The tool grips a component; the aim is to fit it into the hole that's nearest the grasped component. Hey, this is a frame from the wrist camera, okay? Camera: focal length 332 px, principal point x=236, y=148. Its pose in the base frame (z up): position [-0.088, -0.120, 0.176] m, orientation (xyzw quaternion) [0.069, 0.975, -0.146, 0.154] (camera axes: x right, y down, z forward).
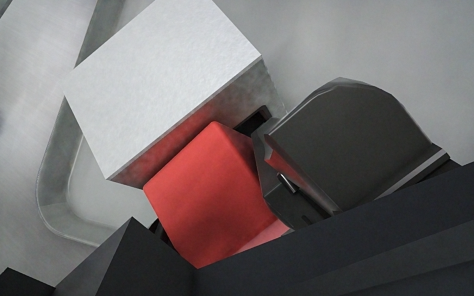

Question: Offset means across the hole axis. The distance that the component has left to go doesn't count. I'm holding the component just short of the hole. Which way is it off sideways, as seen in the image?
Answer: Left.

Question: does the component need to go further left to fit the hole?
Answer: no

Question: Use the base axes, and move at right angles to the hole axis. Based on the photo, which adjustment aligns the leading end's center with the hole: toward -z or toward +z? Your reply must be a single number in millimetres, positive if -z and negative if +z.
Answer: 16.6

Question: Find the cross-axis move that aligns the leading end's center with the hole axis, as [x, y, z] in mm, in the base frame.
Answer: [-9.7, -5.4, -16.6]

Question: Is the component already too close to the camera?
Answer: Yes

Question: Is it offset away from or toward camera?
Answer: Toward

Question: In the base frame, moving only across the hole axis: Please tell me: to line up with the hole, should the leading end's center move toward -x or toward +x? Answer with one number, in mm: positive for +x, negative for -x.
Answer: -9.7

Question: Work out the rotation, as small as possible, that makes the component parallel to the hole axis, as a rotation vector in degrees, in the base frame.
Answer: [1, 1, 0]

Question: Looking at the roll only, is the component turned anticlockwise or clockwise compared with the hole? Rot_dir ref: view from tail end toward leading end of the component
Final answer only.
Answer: anticlockwise

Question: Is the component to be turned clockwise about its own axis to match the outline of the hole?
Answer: yes

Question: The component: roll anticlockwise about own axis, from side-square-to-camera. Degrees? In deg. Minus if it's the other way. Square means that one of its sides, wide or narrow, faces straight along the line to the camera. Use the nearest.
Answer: 21
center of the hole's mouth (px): x=238, y=152
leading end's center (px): x=203, y=160
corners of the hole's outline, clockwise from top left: x=185, y=168, x=262, y=108, x=281, y=139, x=221, y=185
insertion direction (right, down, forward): [-0.54, -0.74, 0.40]
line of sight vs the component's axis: 66 degrees
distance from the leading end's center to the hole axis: 20.0 mm
